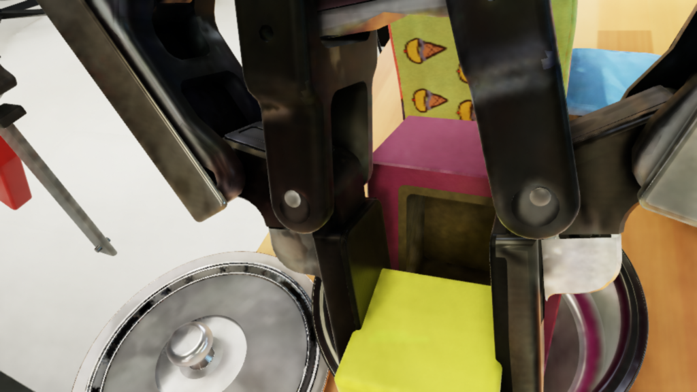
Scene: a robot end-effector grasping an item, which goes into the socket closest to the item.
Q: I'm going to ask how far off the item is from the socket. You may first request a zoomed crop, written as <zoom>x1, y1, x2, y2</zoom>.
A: <zoom>310, 112, 590, 392</zoom>
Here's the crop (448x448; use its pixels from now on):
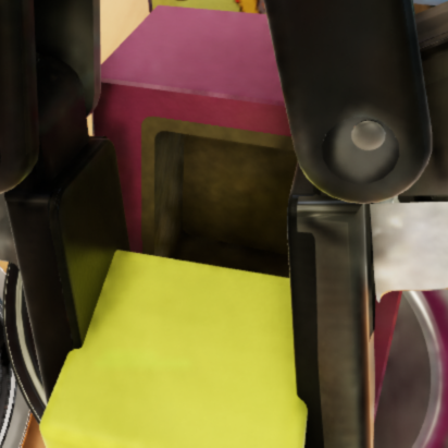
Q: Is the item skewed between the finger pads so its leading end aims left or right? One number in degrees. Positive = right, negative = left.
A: 2
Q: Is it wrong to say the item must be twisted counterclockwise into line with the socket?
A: Yes
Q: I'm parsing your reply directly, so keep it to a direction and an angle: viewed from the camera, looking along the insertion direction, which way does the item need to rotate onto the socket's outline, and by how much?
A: clockwise 2°
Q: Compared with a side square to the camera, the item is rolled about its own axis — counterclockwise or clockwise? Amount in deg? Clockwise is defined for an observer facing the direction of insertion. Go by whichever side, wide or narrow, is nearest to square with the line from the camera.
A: counterclockwise, 10°
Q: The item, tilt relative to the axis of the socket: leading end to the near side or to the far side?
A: near side
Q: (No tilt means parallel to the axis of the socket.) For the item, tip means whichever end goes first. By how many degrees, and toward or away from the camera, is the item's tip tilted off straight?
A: 10 degrees, toward the camera.
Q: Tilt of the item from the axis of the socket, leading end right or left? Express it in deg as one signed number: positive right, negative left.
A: -5
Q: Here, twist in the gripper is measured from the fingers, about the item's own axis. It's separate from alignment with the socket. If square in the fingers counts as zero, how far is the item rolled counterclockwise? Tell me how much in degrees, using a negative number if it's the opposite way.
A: -6
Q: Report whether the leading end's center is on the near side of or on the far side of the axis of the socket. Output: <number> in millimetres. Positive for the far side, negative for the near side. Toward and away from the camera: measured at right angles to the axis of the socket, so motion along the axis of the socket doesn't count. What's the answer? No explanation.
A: 7.7
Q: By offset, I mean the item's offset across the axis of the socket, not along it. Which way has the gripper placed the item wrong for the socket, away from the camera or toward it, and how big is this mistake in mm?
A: Away from the camera, 7.7 mm.
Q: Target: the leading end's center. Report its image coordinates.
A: (215, 326)
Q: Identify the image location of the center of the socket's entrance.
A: (250, 233)
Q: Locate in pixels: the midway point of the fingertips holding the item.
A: (210, 420)
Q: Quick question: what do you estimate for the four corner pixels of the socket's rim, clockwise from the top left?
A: (154, 129), (374, 163), (344, 335), (154, 289)
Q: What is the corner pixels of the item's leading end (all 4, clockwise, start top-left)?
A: (109, 243), (324, 278), (314, 403), (132, 363)
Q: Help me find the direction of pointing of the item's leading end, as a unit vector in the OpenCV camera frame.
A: [0.35, -0.63, 0.70]
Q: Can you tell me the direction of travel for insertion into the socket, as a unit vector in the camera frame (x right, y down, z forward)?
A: [0.41, -0.46, 0.79]
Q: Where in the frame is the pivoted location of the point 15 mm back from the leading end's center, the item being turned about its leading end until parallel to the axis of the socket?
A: (187, 402)
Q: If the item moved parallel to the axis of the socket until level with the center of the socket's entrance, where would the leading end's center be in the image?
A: (236, 268)
